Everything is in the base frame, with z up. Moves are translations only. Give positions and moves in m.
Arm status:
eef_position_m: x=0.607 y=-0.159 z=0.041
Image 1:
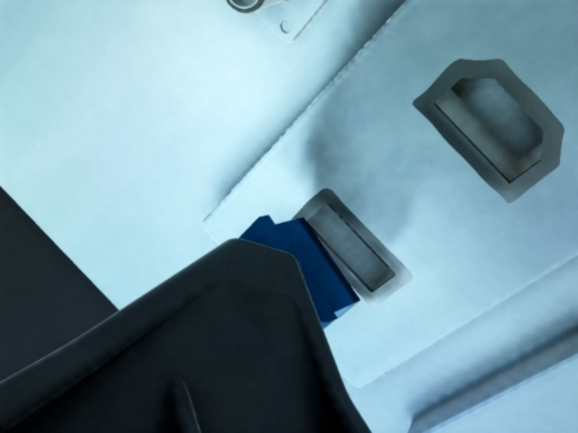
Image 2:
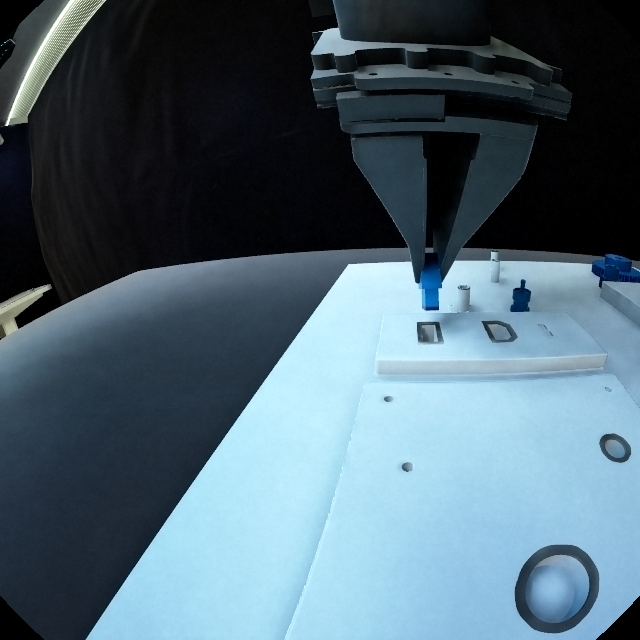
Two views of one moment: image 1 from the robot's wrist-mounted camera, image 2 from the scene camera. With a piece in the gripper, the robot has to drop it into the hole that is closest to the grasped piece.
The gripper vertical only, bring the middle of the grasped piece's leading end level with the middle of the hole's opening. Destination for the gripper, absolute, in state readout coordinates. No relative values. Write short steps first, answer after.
Now at x=0.607 y=-0.159 z=0.041
Move by x=0.000 y=0.000 z=-0.011
x: 0.607 + 0.000 = 0.607
y: -0.159 + 0.000 = -0.159
z: 0.041 - 0.011 = 0.030
Final answer: x=0.607 y=-0.159 z=0.030

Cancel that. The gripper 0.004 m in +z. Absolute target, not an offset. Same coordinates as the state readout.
x=0.607 y=-0.159 z=0.045
